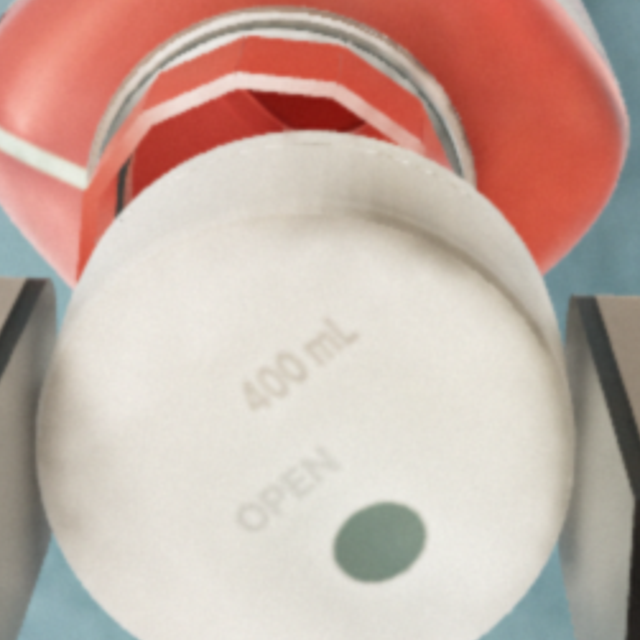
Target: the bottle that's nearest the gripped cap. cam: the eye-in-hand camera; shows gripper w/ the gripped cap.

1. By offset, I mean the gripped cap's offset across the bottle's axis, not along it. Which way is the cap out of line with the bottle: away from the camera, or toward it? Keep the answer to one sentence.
It is out of line away from the camera.
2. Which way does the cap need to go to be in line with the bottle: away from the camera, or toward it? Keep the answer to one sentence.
It needs to go toward the camera.
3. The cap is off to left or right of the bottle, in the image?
Right
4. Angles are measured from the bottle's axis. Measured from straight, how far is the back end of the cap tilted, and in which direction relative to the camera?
3°, away from the camera
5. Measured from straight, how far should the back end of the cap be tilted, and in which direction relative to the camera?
3°, toward the camera
